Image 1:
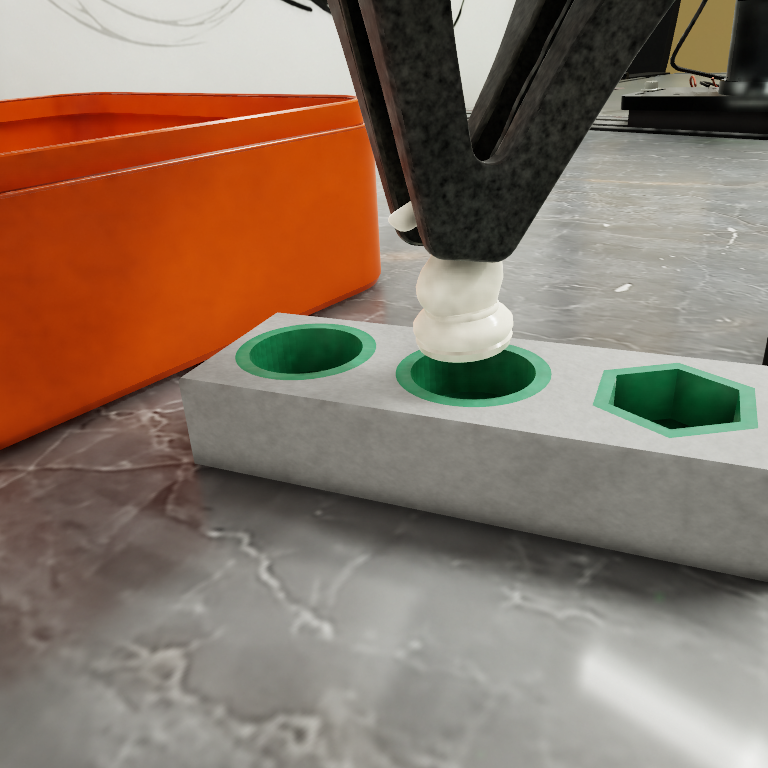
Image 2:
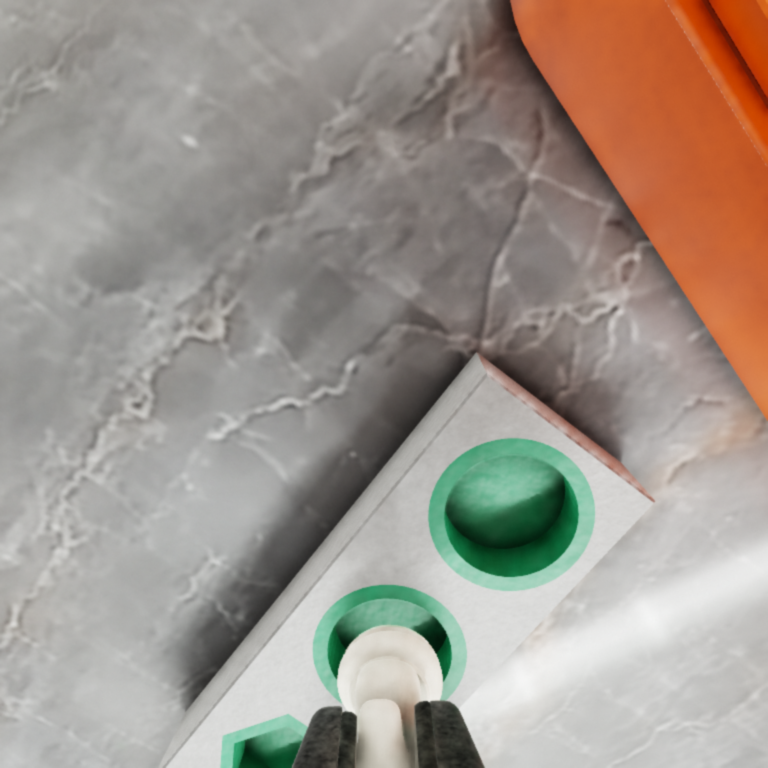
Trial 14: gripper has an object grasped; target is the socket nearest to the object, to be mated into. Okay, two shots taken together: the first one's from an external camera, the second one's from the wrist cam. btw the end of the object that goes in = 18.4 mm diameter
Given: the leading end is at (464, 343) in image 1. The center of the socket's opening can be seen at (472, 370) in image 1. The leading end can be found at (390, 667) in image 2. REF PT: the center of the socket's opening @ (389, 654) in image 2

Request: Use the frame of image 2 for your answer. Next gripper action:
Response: Swing the object's back end 4° away from the camera, pivoting on its leading end. Then push it straight in.
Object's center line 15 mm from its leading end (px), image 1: (458, 266)
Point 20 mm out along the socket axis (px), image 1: (473, 269)
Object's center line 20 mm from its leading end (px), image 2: (386, 747)
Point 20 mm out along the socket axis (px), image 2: (383, 735)
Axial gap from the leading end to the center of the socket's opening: 0.56 cm
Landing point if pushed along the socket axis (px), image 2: (391, 647)
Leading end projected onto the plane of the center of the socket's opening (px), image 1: (464, 370)
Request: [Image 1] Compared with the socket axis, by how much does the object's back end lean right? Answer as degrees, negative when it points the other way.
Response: -4
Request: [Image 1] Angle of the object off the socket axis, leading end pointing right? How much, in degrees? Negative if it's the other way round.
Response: +4
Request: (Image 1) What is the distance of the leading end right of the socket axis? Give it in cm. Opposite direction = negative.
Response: -0.16
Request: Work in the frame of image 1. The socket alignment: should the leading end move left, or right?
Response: Right
